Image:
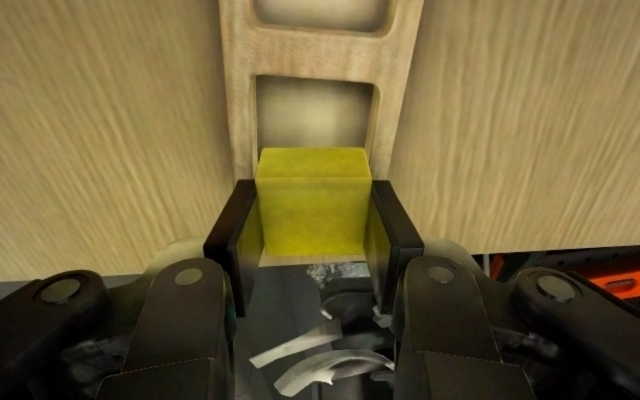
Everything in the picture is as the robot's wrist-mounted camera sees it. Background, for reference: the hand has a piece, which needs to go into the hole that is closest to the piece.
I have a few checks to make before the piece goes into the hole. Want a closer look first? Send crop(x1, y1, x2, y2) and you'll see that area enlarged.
crop(110, 0, 430, 320)
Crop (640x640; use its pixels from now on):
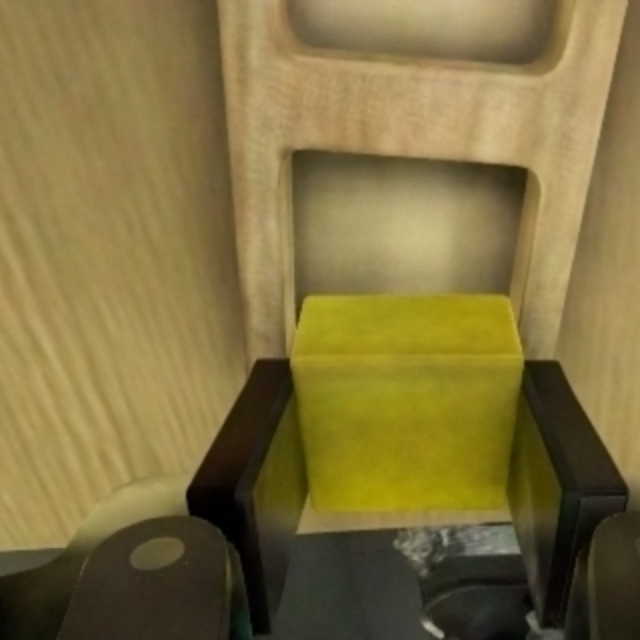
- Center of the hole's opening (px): (405, 280)
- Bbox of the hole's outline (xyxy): [278, 145, 549, 388]
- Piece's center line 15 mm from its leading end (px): (407, 433)
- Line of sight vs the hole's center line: 23°
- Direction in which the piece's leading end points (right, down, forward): [-0.02, -0.63, 0.78]
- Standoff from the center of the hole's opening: 6.2 mm
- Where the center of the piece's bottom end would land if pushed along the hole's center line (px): (407, 355)
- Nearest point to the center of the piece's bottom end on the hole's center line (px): (405, 295)

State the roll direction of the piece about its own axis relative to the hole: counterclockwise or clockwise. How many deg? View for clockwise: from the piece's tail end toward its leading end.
Counterclockwise, 4°

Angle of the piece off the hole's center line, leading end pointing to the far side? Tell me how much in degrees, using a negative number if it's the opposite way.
-6

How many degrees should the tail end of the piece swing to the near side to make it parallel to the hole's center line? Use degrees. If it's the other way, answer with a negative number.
6

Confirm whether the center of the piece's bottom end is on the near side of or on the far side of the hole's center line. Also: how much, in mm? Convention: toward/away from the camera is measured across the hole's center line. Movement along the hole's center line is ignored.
Far side, 13.9 mm

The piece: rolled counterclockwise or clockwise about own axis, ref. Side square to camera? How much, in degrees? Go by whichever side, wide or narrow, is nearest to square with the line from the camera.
0°

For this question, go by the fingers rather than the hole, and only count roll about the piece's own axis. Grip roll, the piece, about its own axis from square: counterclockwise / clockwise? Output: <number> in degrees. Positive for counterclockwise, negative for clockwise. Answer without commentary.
1
